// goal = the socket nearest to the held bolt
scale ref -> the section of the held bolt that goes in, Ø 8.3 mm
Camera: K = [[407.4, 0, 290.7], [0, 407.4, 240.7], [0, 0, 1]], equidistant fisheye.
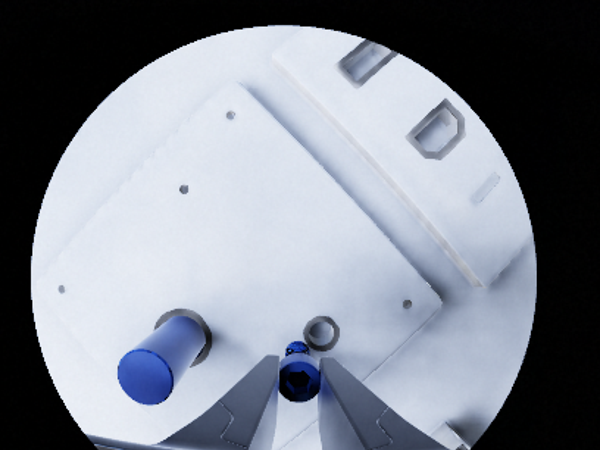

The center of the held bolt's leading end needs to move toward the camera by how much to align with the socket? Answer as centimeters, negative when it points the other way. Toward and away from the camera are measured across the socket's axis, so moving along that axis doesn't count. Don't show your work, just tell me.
0.42
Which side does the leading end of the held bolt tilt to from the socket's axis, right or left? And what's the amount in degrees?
1 degree right
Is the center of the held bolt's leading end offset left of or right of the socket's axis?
left
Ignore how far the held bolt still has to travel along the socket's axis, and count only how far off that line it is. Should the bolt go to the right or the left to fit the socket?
It should go to the right.
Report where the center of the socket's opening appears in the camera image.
[321, 333]
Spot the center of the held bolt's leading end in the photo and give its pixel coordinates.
[297, 351]
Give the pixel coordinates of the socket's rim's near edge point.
[319, 321]
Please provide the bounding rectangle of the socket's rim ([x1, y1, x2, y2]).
[308, 321, 334, 345]
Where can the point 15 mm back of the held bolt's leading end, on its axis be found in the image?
[298, 366]
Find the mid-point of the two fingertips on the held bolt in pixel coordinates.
[294, 371]
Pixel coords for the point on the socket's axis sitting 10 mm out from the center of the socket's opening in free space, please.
[324, 341]
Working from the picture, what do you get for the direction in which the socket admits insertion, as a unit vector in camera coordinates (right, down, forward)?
[-0.01, -0.03, 1.00]
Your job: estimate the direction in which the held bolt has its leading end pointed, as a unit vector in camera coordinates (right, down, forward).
[0.00, -0.04, 1.00]
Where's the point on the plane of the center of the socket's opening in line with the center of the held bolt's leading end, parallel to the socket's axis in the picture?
[297, 350]
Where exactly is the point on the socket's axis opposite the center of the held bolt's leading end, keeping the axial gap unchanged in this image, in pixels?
[321, 334]
